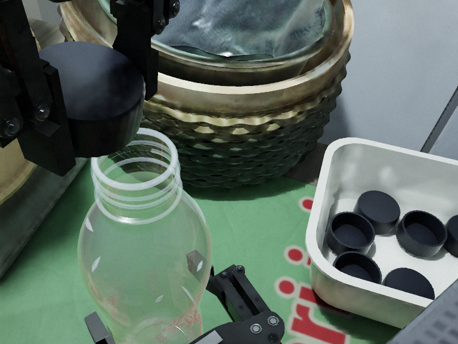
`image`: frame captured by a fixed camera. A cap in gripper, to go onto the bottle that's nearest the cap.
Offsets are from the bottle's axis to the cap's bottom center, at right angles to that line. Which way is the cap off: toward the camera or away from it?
Away from the camera, 8.0 mm.
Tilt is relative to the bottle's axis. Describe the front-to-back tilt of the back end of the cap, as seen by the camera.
Leaning toward the camera
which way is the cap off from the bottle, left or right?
left
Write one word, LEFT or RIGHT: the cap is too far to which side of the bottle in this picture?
LEFT
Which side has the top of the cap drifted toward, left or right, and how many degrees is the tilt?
Right, 9.4°
